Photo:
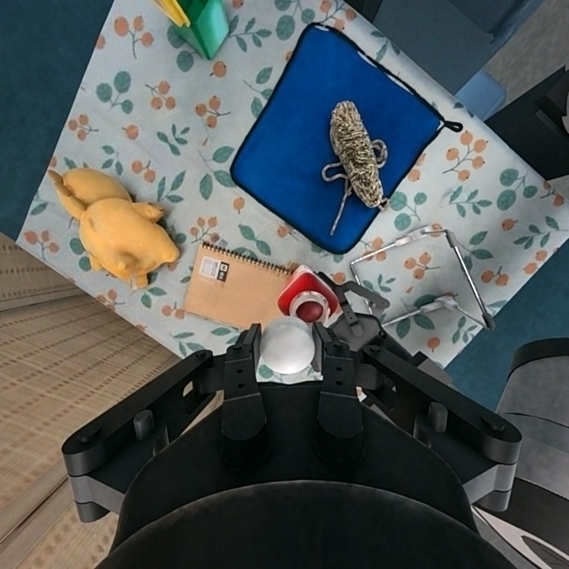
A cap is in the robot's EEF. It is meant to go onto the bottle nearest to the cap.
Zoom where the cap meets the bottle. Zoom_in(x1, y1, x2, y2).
zoom_in(210, 270, 340, 400)
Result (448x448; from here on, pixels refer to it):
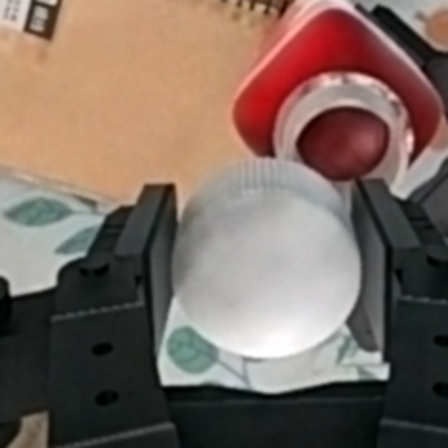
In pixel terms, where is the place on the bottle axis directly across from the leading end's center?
(356, 198)
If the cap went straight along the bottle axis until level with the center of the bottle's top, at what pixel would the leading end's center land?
(269, 192)
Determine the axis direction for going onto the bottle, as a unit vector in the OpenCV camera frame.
[0.06, -0.16, 0.99]
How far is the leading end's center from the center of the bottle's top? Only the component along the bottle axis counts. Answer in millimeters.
29 mm
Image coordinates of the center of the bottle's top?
(346, 158)
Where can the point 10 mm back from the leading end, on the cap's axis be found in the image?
(265, 261)
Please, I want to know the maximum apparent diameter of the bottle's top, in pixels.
123 px
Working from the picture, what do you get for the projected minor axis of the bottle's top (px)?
116 px
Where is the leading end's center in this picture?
(265, 238)
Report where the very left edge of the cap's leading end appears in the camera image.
(177, 243)
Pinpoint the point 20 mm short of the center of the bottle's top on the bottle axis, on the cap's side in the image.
(352, 184)
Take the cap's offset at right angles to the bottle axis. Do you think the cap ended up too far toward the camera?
No
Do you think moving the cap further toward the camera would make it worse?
No
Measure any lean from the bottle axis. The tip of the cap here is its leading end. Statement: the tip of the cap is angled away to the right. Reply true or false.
false
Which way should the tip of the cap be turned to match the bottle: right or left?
Right
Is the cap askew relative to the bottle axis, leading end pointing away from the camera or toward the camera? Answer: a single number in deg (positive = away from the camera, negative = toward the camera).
-5.3
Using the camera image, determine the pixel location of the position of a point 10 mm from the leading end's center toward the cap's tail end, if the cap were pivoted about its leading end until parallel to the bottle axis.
(263, 258)
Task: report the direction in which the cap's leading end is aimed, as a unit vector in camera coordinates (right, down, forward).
[0.00, -0.25, 0.97]
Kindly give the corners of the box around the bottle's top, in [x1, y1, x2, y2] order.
[286, 99, 407, 215]
